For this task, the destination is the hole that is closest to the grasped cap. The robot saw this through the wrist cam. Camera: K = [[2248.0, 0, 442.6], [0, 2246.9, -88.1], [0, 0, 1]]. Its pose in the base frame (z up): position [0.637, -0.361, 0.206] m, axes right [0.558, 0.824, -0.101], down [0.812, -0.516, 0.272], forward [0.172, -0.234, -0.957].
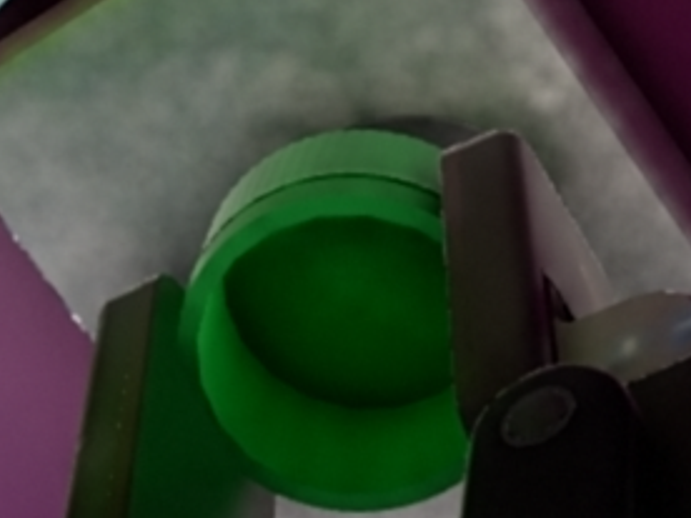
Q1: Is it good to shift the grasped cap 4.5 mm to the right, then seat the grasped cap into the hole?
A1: No. Tilt the grasped cap's tail end 3.3 degrees to the left, pivoting on its leading end. Then make that move, and push it straight in.

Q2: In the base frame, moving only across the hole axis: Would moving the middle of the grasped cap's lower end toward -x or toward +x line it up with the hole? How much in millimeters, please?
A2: +x, 3.2 mm

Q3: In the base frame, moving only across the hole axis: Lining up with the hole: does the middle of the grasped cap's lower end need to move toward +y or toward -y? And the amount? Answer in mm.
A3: +y, 3.1 mm

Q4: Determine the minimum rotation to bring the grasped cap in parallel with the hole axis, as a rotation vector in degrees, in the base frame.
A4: [2, -2, 0]

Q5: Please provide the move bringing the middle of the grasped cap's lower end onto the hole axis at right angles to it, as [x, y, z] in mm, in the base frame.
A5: [3.2, 3.1, 0.0]

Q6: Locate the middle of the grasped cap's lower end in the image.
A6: [367, 270]

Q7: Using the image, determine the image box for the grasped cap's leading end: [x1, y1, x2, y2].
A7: [210, 123, 525, 411]

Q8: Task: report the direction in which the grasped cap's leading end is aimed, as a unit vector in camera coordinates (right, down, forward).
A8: [0.05, -0.29, 0.96]

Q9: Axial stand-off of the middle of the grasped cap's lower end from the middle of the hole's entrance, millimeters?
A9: 2.9 mm

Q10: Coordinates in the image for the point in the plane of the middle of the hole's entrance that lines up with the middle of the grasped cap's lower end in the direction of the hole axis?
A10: [371, 257]

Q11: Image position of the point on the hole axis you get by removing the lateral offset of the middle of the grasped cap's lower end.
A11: [415, 282]
